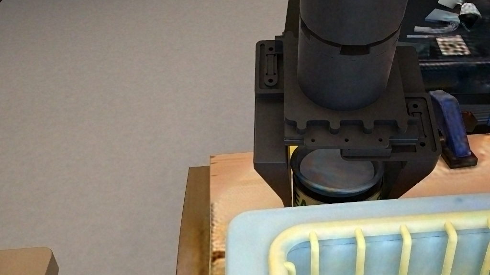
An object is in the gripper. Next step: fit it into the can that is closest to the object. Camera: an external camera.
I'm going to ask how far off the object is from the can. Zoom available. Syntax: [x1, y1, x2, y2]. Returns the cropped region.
[240, 90, 410, 260]
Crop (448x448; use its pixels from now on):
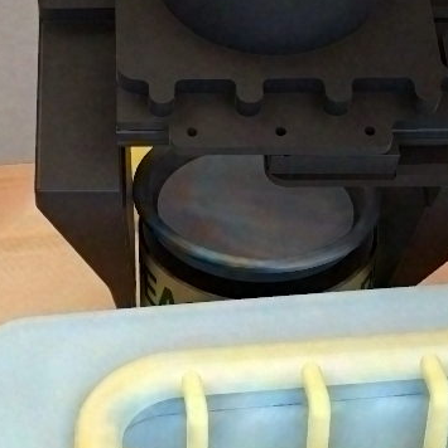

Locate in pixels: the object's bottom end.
(254, 211)

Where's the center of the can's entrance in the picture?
(256, 223)

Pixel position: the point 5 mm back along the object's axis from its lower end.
(255, 197)

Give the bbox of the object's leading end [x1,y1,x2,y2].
[147, 148, 363, 283]

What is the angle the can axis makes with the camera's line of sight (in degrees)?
50 deg

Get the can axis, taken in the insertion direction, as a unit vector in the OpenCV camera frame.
[0.07, 0.81, 0.58]

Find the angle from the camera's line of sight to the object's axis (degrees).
51 deg

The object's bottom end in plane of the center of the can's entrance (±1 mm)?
Yes

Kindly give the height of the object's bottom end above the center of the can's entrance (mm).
0.7 mm

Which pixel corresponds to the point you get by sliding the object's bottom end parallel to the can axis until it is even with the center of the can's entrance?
(254, 213)

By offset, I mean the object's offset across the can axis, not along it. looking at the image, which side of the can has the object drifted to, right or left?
left

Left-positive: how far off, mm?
0.7 mm

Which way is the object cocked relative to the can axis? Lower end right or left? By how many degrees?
Left, 1 deg

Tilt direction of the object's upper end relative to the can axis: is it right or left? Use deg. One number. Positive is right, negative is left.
1

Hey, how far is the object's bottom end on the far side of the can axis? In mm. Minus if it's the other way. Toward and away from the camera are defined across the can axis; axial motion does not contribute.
4.2

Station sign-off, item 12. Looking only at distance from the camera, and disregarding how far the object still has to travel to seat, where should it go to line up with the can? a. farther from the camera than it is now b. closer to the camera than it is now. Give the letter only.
b
